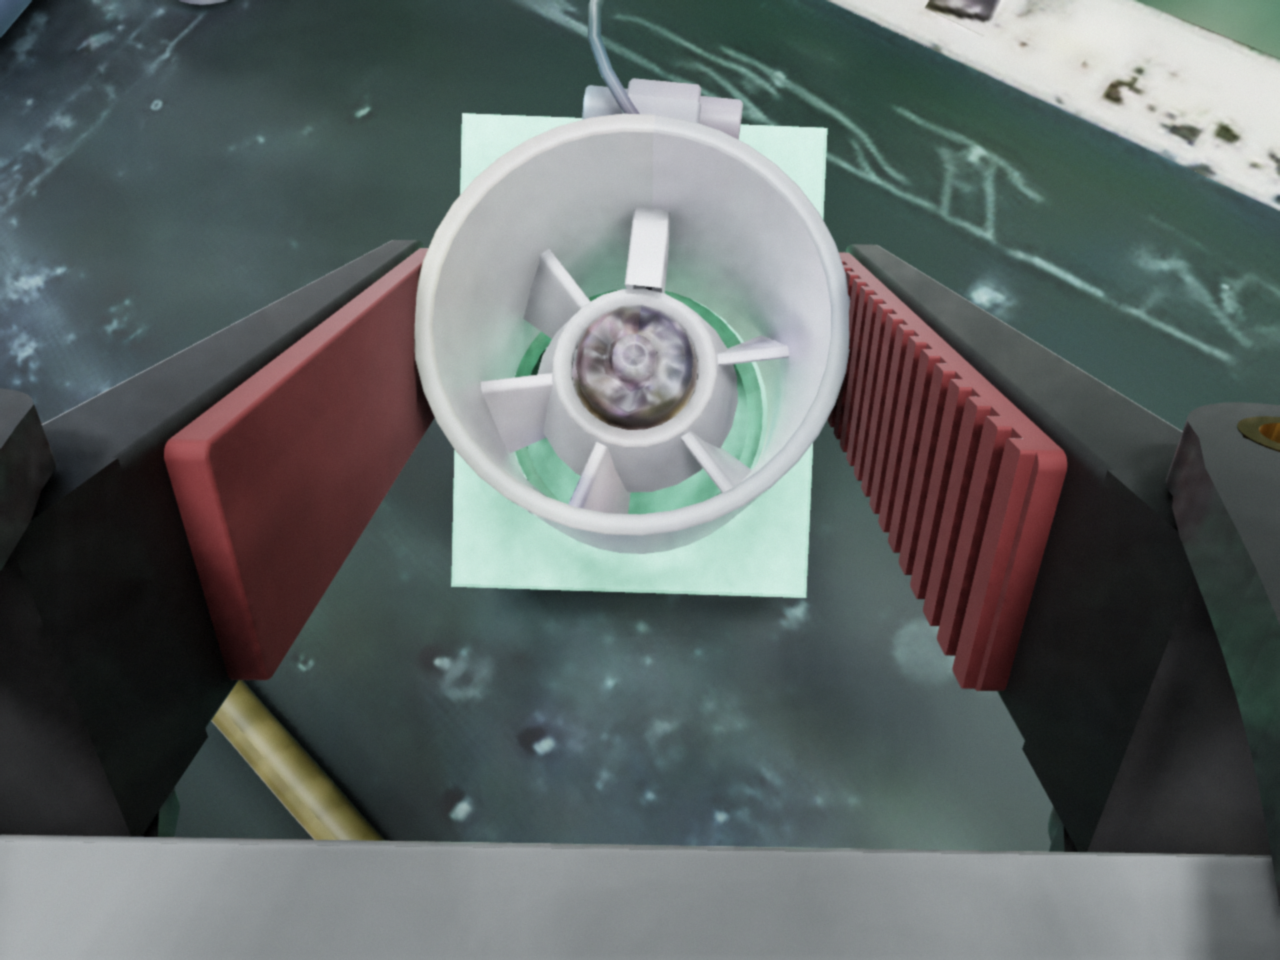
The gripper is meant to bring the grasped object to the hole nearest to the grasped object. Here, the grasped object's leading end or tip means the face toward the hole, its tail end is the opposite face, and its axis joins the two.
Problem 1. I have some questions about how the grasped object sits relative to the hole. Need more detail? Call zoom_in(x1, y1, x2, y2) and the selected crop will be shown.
zoom_in(390, 100, 880, 590)
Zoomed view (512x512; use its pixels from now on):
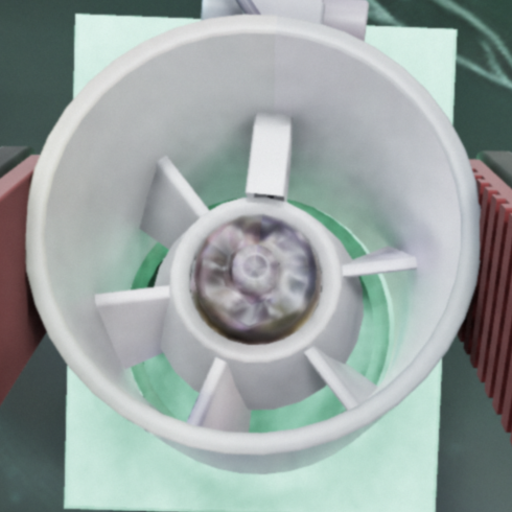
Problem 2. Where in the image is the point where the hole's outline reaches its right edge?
(389, 328)
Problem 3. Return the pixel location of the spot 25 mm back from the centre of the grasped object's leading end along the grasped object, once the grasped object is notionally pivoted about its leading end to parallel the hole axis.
(260, 321)
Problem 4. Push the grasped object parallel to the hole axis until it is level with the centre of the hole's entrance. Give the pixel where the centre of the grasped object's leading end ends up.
(257, 329)
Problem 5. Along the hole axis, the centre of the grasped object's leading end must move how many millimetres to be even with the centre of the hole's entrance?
Unclear from nearly end-on: about 7 to 26 mm. A side view would settle it.
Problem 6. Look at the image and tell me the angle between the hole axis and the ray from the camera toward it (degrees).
2
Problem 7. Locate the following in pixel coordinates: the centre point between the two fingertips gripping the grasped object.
(254, 227)
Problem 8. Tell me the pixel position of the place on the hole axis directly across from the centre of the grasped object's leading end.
(258, 325)
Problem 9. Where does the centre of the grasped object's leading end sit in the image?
(258, 326)
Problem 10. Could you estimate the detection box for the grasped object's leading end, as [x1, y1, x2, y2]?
[111, 185, 406, 474]
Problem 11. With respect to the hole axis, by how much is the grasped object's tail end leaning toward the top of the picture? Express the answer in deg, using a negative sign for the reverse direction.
11
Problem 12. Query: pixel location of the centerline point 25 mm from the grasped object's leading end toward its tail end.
(256, 290)
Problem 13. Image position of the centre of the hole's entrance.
(257, 328)
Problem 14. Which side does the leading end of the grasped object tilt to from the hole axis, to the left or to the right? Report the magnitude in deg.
1° right
